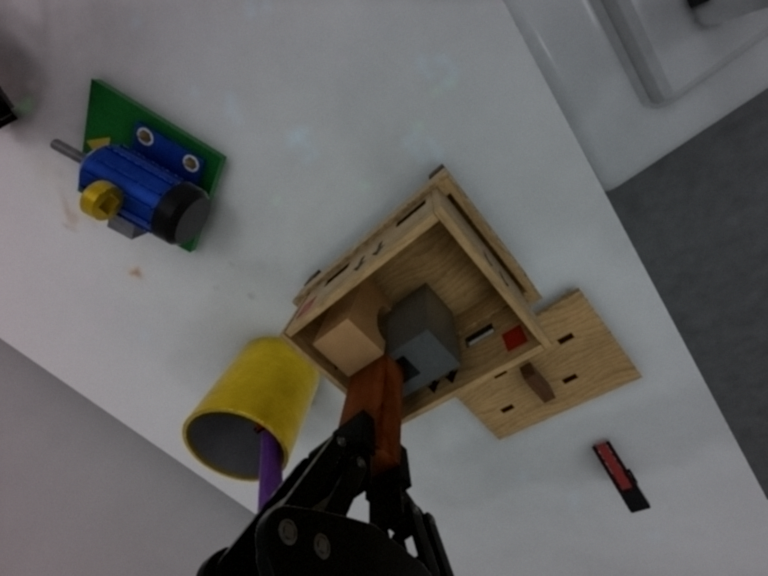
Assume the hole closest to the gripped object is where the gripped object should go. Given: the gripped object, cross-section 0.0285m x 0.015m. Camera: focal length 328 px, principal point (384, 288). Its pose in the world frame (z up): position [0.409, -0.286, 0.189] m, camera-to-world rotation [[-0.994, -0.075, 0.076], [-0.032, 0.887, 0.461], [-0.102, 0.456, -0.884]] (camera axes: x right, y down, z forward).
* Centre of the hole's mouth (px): (392, 376)
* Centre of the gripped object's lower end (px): (376, 372)
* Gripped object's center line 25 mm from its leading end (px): (371, 405)
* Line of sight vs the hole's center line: 42.5 degrees
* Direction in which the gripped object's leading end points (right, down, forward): [0.08, -0.45, 0.89]
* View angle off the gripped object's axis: 41.4 degrees
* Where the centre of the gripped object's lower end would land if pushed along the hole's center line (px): (376, 371)
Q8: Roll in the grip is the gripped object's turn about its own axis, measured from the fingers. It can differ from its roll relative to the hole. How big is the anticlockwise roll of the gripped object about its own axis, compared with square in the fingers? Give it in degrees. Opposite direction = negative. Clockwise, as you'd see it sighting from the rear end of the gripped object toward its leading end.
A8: -0.8
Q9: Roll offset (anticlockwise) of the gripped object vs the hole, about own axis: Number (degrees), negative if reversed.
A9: -1.1
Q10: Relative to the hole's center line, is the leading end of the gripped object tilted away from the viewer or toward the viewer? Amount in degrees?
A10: Away, 0.8 degrees
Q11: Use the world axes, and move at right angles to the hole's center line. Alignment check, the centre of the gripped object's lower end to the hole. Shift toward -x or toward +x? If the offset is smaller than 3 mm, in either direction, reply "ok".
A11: -x
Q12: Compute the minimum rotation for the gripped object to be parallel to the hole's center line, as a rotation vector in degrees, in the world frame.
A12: [-1, 1, 0]
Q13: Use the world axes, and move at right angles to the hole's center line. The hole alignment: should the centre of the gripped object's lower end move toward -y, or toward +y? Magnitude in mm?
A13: +y, 3 mm
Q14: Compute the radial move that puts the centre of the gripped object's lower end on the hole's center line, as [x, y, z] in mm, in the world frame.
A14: [-9.3, 2.5, 0.0]
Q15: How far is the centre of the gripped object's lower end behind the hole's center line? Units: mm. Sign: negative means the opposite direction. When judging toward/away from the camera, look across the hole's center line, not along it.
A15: -2
